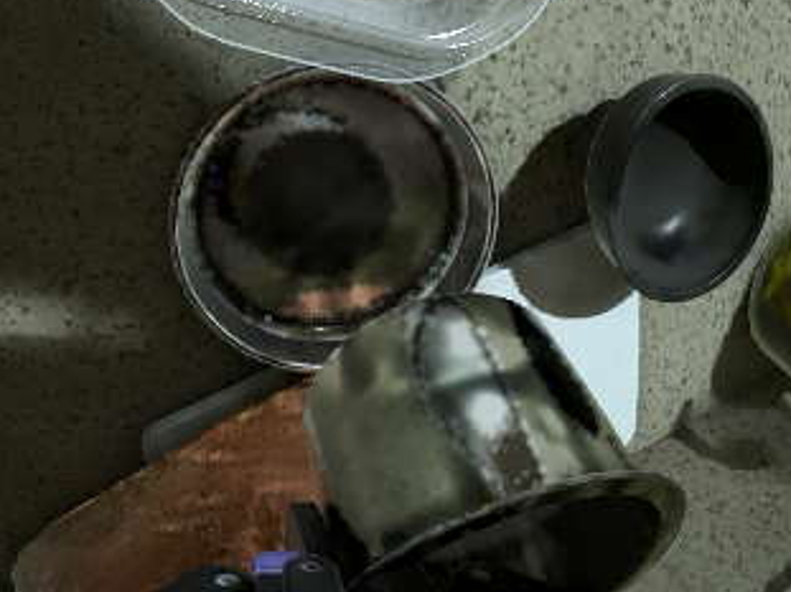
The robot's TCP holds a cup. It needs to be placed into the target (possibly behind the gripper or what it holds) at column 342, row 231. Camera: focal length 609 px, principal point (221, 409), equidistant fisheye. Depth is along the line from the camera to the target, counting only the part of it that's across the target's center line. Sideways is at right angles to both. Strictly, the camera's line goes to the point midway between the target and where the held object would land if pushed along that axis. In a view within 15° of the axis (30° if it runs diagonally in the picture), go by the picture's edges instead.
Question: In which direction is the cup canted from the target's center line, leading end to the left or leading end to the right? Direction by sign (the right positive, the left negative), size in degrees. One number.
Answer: 4
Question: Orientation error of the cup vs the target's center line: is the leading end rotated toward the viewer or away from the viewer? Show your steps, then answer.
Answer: If it were straight, the cup would be seen about 42° from end-on
It's seen about 49° from end-on
Its back end leans 49 - 42 = 7° away from the viewer, so its leading end points toward the viewer
Final answer: Toward
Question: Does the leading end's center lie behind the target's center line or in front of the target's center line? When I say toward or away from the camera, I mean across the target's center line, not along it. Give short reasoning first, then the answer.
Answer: Leading end at (432, 396), target at (342, 231)
Gap along the axis ≈ 69.4 mm
Pushed straight in, it lands at (377, 298)
Its miss has a component of 75.6 px away from the viewer
Scale that way ≈ 2.17 px/mm
Offset = 75.6 / 2.17 = 34.8 mm
Final answer: Behind
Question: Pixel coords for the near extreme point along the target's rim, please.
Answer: (250, 93)
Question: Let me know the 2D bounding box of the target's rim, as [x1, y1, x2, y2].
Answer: [176, 67, 491, 367]
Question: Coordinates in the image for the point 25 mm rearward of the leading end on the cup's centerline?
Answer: (455, 453)
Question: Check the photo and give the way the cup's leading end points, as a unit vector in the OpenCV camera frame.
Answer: [-0.06, -0.71, 0.70]
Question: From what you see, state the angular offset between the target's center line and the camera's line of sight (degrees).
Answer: 25
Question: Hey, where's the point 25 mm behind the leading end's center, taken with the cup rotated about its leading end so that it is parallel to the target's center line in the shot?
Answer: (458, 445)
